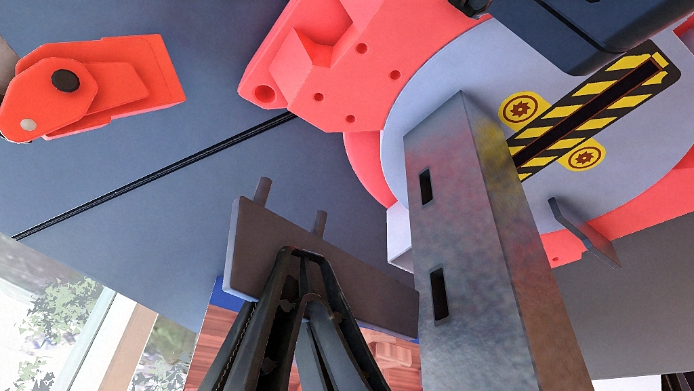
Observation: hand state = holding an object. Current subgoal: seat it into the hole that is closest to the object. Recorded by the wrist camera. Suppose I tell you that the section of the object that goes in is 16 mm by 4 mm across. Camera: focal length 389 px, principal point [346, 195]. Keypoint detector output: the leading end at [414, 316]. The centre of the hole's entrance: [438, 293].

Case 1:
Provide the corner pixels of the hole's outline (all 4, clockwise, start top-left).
[429, 273], [442, 266], [449, 316], [435, 321]
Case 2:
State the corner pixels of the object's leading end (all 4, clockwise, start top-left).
[411, 293], [420, 291], [418, 340], [408, 341]
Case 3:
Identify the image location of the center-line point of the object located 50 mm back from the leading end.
[284, 253]
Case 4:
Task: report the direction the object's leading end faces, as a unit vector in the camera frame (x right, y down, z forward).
[0.74, 0.46, 0.49]
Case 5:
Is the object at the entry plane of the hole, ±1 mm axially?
no
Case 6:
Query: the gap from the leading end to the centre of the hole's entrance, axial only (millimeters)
6.0 mm
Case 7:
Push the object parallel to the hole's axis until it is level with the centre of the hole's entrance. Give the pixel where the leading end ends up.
[427, 322]
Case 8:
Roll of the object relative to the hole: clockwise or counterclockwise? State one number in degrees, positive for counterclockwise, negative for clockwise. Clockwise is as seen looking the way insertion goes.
-9.2
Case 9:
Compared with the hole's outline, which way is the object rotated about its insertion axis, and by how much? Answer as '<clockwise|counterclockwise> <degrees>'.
clockwise 9.2
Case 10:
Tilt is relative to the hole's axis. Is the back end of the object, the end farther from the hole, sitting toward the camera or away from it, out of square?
Toward the camera
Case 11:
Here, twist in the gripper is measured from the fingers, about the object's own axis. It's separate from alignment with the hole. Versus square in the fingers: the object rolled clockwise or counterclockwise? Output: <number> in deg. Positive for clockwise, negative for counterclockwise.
9.9
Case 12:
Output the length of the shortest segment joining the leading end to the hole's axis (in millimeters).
9.8 mm
